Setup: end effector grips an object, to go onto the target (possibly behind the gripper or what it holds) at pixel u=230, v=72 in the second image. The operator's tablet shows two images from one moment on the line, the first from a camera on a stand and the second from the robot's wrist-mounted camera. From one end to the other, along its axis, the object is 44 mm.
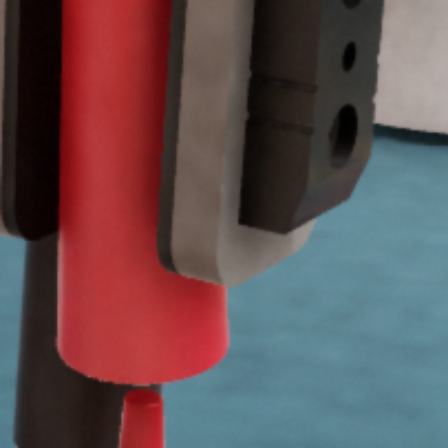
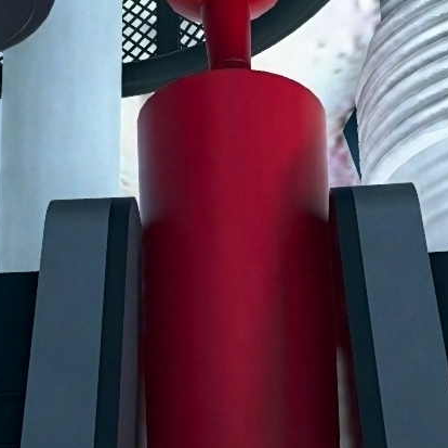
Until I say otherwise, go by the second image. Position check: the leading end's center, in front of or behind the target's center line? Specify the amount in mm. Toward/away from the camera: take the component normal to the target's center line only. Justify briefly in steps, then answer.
The second image: leading end at [231, 121], target at [230, 72]
The first image: leading end at [143, 346], target at [143, 396]
Let g be the gap along the axis, d the offset away from the second image's camera, and s the offset to the right in the second image
s ≈ 0.0 mm
In the second image it looks 4.6 mm out along the axis: 0.79 g + 0.61 d = 4.6
In the first image it looks 5.1 mm out along the axis: 0.9 g - 0.37 d - 0.22 s = 5.1
Solving: g = 5.7 mm, d = 0.1 mm
Answer: 0.1 mm behind
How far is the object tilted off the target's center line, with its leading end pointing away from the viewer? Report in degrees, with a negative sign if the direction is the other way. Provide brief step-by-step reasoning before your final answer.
If it were straight, the object would be seen about 55° from end-on
It's seen about 57° from end-on
Its rear end leans 57 - 55 = 2° away from the viewer, so its leading end points toward the viewer
Answer: -2
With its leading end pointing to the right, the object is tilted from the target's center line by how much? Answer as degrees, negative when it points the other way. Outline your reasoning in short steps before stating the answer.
Leading end at [231, 121]
20 mm back along its center line: [239, 322]
If it were straight, that would be at [238, 318]
The difference has a component of 0.2 px to the right
At about 11.96 px/mm, that's 0.2 / 11.96 = 0.0 mm
Its rear end leans asin(0.0 / 20) = 0° that way
Answer: 0
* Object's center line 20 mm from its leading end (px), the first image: [140, 166]
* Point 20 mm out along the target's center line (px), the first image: [145, 215]
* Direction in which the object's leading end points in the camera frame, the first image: [0.01, 0.94, 0.35]
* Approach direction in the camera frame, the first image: [-0.01, 0.95, 0.32]
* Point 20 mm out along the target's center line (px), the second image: [236, 257]
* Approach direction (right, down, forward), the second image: [-0.04, -0.83, 0.56]
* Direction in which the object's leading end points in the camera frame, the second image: [-0.04, -0.85, 0.52]
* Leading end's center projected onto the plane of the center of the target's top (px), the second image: [230, 73]
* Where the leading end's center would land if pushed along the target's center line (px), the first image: [142, 396]
